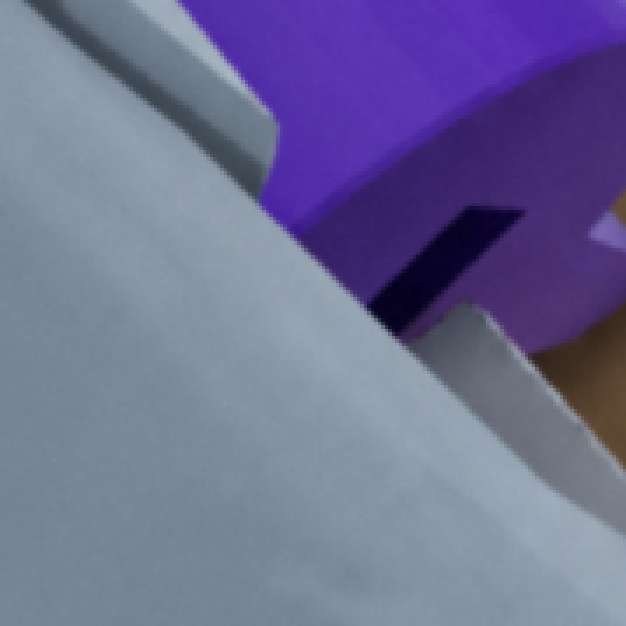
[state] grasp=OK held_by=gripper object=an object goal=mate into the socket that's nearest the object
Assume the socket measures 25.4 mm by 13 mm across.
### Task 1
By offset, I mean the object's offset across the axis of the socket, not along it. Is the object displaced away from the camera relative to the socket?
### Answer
Yes
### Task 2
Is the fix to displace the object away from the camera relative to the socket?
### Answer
No
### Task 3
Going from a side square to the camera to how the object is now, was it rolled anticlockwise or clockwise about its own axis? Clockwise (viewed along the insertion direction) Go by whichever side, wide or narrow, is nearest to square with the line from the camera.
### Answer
anticlockwise
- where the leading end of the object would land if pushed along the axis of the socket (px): x=348, y=360
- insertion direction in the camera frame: [-0.65, -0.75, 0.12]
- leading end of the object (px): x=372, y=388
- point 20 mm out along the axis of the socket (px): x=553, y=530
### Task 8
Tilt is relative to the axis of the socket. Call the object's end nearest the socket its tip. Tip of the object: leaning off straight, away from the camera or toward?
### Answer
Away
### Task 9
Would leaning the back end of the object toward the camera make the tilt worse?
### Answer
Yes
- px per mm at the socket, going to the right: 13.6
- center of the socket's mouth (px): x=379, y=325
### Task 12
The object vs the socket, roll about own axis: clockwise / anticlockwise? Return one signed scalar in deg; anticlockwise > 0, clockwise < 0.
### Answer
-13
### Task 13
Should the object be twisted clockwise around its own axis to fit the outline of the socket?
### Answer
no
